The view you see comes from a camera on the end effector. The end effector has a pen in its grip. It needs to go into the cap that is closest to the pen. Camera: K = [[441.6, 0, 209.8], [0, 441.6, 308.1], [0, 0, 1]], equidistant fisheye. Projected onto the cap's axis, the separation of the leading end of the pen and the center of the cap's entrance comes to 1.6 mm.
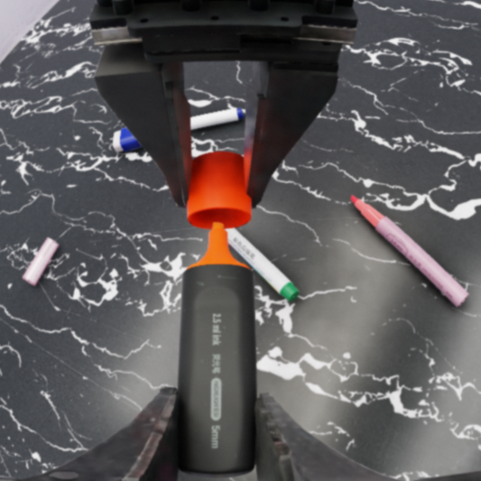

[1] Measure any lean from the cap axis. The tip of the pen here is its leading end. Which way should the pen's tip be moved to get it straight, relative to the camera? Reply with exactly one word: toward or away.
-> toward
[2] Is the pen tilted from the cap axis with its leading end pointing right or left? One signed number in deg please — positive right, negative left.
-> 0
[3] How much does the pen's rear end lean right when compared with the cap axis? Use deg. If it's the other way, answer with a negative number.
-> 0
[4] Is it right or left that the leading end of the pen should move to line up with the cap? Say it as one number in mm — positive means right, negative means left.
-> 0
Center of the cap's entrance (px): [219, 218]
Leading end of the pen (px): [218, 222]
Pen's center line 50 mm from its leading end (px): [217, 329]
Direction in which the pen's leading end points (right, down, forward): [0.02, -0.87, 0.49]
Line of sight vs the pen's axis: 49 degrees
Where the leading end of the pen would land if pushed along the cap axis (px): [218, 218]
